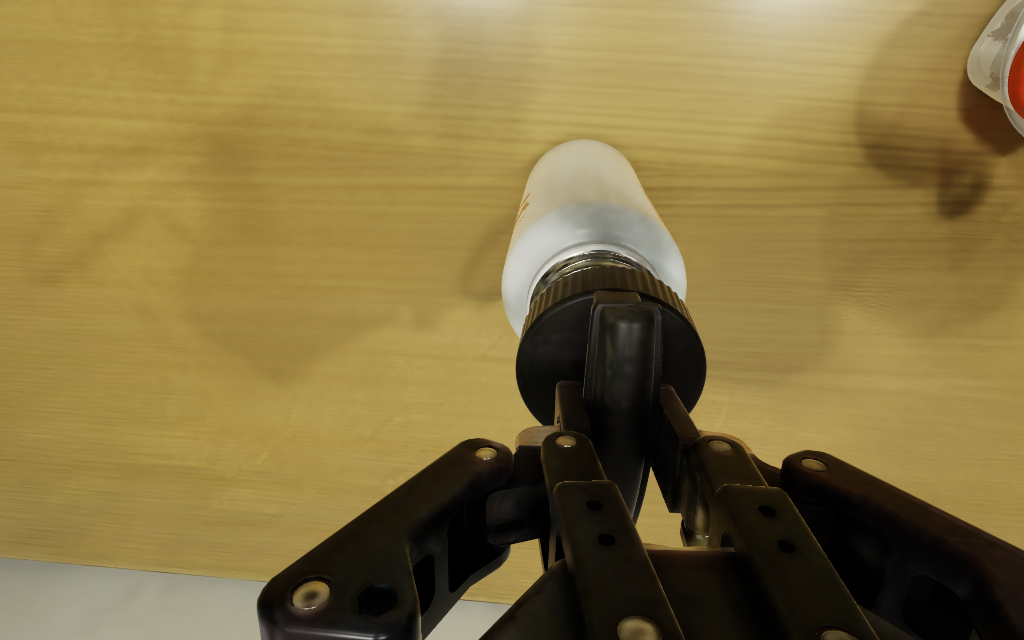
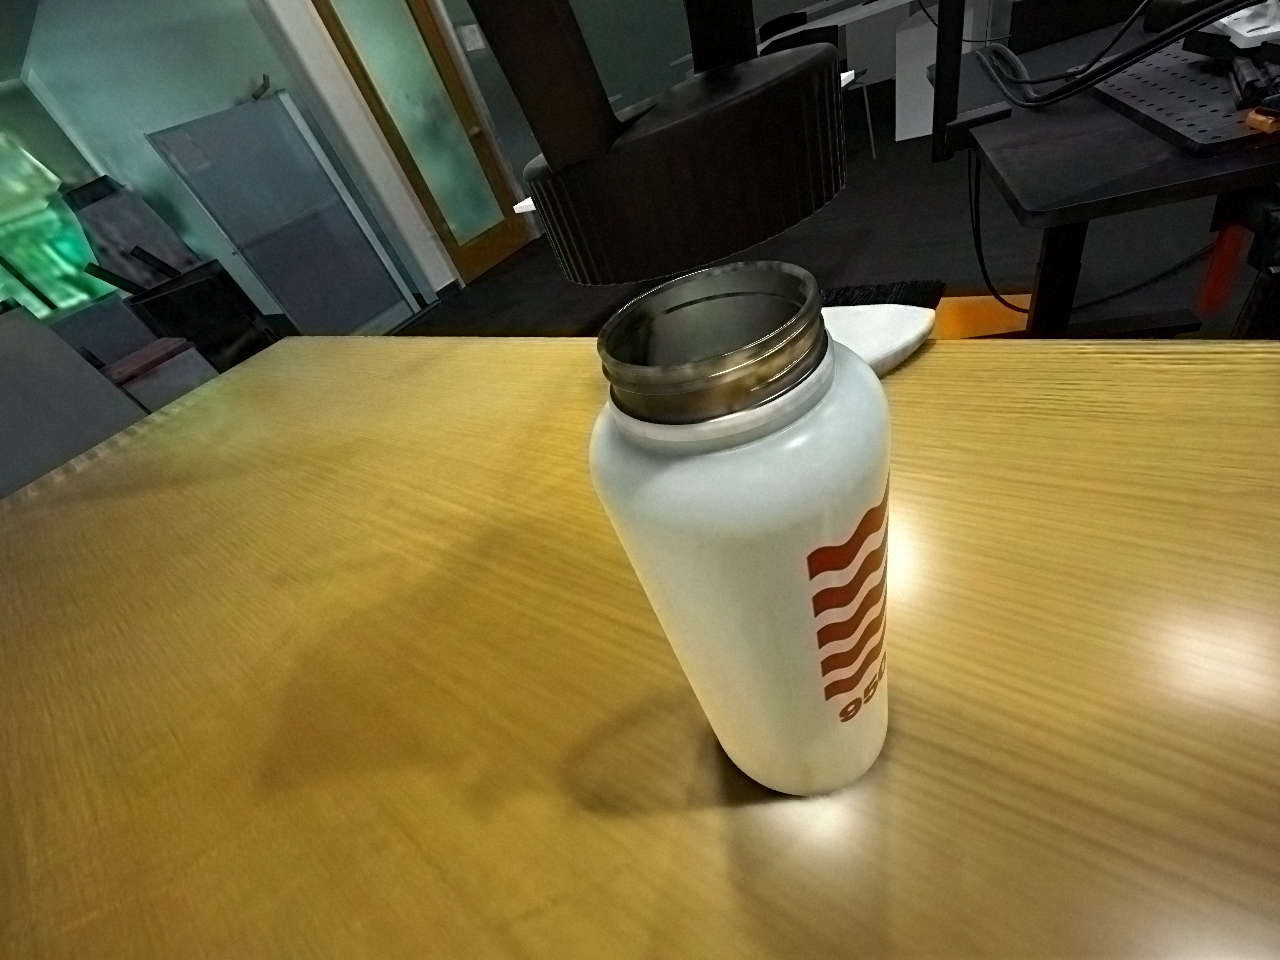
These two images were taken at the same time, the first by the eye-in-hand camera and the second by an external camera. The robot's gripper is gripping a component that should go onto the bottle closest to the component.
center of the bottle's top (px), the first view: (597, 328)
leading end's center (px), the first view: (606, 345)
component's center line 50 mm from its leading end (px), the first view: (613, 423)
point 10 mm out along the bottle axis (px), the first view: (598, 339)
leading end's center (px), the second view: (694, 221)
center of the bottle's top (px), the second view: (700, 308)
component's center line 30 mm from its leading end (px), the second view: (657, 67)
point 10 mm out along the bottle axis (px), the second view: (691, 271)
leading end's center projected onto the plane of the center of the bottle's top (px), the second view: (712, 302)
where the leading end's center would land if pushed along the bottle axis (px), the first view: (602, 321)

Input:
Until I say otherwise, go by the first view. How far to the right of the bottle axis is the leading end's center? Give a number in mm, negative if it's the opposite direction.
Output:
2.6

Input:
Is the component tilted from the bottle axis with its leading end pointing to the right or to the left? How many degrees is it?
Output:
right, 1.2°

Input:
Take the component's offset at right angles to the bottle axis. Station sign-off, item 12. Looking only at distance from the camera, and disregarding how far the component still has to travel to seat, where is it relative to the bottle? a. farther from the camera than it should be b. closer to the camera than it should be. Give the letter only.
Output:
b

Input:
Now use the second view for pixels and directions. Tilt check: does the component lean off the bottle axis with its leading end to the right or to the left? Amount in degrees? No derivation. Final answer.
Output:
right, 1.1°
